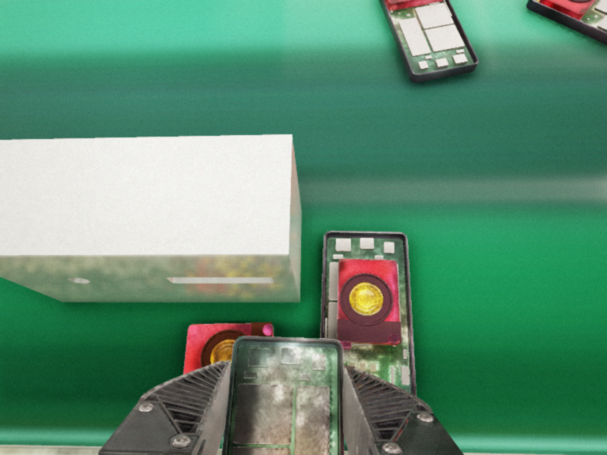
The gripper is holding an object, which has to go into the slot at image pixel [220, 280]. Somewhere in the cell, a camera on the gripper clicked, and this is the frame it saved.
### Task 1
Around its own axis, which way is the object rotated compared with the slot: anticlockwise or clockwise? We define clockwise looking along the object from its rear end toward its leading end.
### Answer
Clockwise
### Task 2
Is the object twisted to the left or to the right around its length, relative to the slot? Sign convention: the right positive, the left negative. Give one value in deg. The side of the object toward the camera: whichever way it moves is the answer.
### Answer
6.1
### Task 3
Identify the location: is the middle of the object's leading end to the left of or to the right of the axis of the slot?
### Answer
Right
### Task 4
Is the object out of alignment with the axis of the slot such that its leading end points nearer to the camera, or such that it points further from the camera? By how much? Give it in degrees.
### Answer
2.9° further
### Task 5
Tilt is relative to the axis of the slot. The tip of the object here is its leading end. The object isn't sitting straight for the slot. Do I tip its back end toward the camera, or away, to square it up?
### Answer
Away
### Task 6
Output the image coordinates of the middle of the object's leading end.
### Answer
(288, 338)
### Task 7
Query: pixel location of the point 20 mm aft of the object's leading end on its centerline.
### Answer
(286, 384)
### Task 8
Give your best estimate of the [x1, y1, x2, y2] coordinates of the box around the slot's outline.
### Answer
[165, 277, 274, 283]
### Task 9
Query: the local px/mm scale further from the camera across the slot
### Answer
0.6
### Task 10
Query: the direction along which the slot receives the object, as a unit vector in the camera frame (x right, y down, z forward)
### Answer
[0.01, -0.92, 0.40]
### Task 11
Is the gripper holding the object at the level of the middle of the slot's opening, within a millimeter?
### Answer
No
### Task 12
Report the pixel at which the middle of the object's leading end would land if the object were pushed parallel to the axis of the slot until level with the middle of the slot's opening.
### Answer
(290, 282)
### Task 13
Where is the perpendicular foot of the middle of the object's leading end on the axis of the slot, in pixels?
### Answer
(215, 337)
